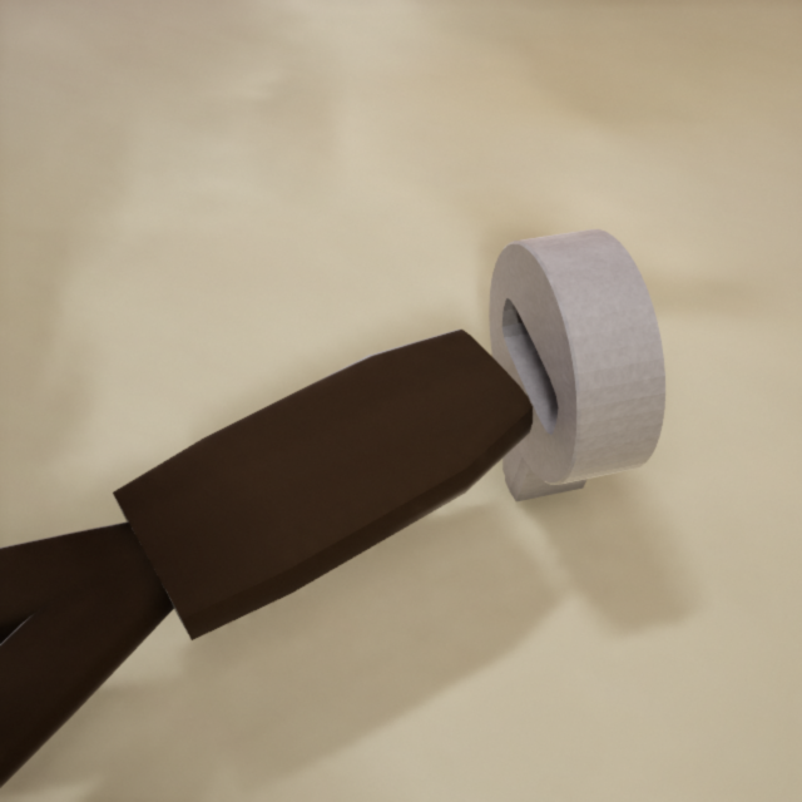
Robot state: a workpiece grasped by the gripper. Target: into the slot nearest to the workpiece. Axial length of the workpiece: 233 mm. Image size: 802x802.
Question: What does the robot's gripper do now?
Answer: Swing the workpiece's rear end 18° toward the top of the picture and 10° away from the viewer, pivoting on its leading end. Move the workpiece 2 mm toward the top of the picture and 1 mm away from the viewer. Then guide it straight in.

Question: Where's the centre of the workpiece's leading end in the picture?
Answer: x=494, y=378

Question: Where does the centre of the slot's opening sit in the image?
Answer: x=528, y=364

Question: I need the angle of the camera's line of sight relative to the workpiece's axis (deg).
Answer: 65°

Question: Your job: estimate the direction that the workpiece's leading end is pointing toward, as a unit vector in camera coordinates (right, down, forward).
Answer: [0.82, -0.46, 0.34]

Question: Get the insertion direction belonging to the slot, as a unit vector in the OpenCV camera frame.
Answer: [0.97, -0.17, 0.18]

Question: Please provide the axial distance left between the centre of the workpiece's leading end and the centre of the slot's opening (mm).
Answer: 8 mm

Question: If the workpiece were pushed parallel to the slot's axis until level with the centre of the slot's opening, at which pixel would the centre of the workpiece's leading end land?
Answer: x=530, y=372
